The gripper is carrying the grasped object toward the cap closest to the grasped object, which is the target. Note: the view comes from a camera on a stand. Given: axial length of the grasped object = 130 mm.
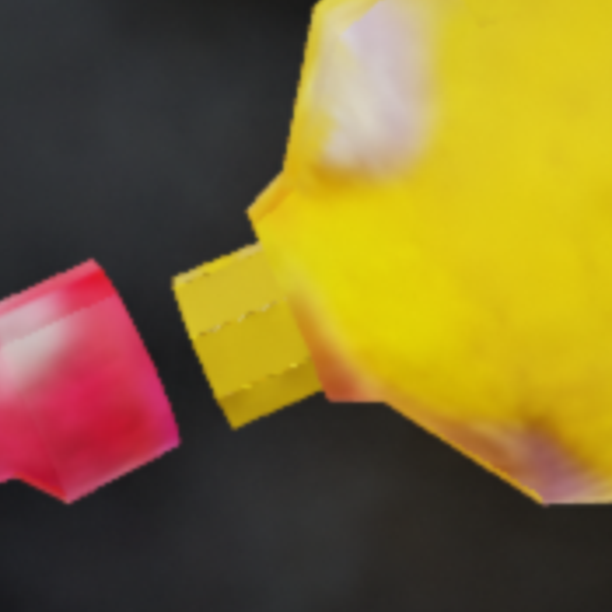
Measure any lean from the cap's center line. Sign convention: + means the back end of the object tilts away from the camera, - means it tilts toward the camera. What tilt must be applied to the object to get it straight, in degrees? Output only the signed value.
+14
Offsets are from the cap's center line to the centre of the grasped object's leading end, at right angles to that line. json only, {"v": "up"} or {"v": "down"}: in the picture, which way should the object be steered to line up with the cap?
{"v": "up"}
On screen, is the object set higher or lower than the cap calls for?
lower
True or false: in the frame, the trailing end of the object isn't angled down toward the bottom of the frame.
False
